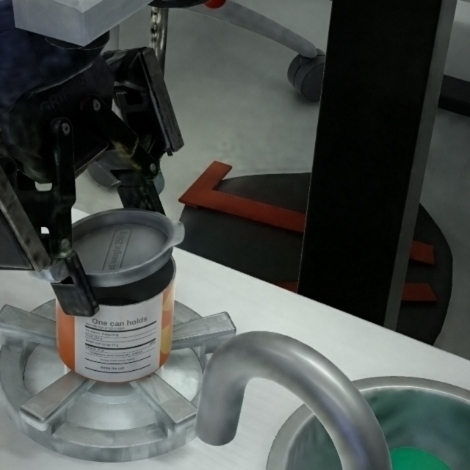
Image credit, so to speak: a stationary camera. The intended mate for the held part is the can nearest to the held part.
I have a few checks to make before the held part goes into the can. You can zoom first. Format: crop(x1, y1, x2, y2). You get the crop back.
crop(40, 150, 240, 350)
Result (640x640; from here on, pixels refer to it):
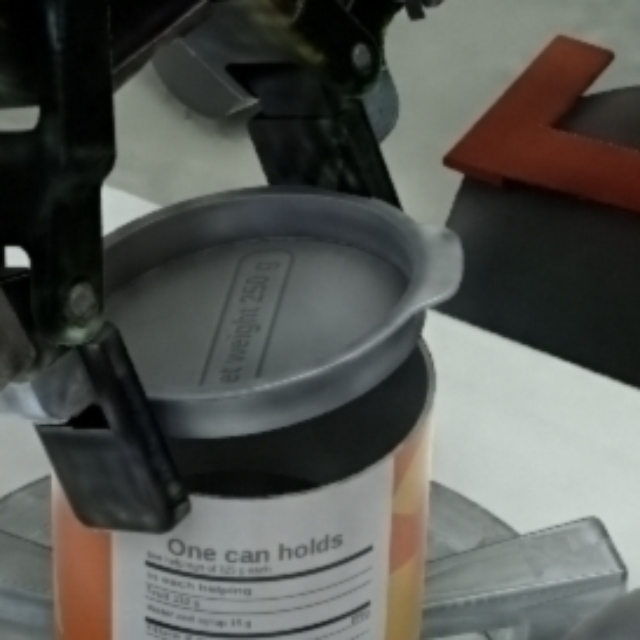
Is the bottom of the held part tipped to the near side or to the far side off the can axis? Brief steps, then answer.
If it were straight, the held part would be seen about 52° from end-on
It's seen about 59° from end-on
Its top leans 59 - 52 = 7° to the far side, so its bottom points to the near side
So: Near side
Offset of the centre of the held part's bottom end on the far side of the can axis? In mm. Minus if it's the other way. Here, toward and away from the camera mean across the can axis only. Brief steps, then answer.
Bottom at (246, 335), can at (243, 376)
Gap along the axis ≈ 8.1 mm
Pushed straight in, it lands at (246, 373)
Its miss has a component of 3.4 px to the far side
Scale that way ≈ 3.75 px/mm
Offset = 3.4 / 3.75 = 0.9 mm
So: 0.9
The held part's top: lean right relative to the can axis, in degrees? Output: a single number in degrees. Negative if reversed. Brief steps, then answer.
Bottom at (246, 335)
10 mm back along its center line: (236, 284)
If it were straight, that would be at (247, 287)
The difference has a component of 11.6 px left
At about 6.08 px/mm, that's 11.6 / 6.08 = 1.9 mm
Its top leans asin(1.9 / 10) = 11° that way, so its bottom points right
So: -11
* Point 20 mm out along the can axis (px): (245, 282)
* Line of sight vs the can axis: 51 degrees
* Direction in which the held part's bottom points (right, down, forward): [0.13, 0.85, 0.52]
